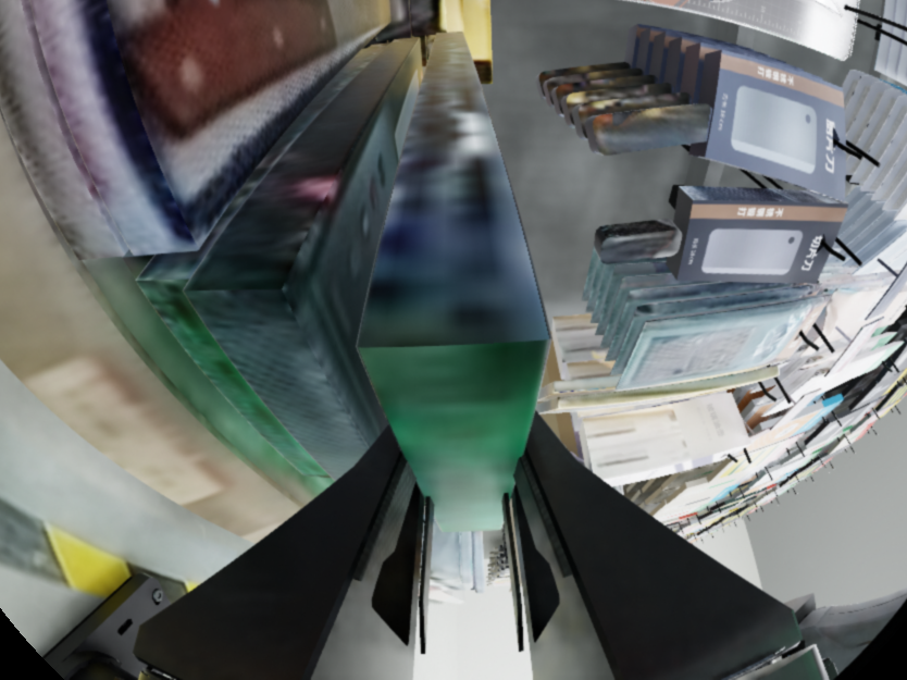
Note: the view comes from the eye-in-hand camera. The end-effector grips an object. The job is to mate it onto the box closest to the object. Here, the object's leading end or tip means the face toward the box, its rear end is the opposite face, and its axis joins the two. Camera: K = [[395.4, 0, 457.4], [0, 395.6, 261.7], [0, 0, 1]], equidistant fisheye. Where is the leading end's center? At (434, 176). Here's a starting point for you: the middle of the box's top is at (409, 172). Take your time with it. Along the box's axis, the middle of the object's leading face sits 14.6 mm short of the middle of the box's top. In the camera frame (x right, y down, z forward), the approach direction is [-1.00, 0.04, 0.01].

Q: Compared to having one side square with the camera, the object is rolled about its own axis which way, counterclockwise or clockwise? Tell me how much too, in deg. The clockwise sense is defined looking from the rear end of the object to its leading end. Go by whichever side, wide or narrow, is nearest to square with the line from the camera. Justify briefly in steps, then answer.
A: Across its leading end, its midline runs from (425, 65) to (442, 264)
Square to the camera, that would run from (429, 67) to (441, 285)
So it's rolled about 26° counterclockwise
Final answer: 26° counterclockwise

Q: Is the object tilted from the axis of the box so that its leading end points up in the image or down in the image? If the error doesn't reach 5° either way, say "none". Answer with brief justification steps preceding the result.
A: Leading end at (434, 176)
20 mm back along its center line: (474, 174)
If it were straight, that would be at (474, 175)
The difference has a component of 0.4 px up in the image
At about 2.0 px/mm, that's 0.4 / 2.0 = 0.2 mm
Its rear end leans asin(0.2 / 20) = 1° that way, so its leading end points down in the image
Final answer: none

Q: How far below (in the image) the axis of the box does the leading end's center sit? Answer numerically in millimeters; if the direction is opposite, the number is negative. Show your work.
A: Leading end at (434, 176), box at (409, 172)
Gap along the axis ≈ 14.6 mm
Pushed straight on, it lands at (405, 178)
Its miss has a component of 5.5 px down in the image
Scale that way ≈ 1.91 px/mm
Offset = 5.5 / 1.91 = 2.9 mm
Final answer: 2.9

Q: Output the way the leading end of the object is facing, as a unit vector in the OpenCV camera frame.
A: [-1.00, 0.05, 0.01]

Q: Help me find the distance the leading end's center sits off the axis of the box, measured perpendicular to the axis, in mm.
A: 16.2
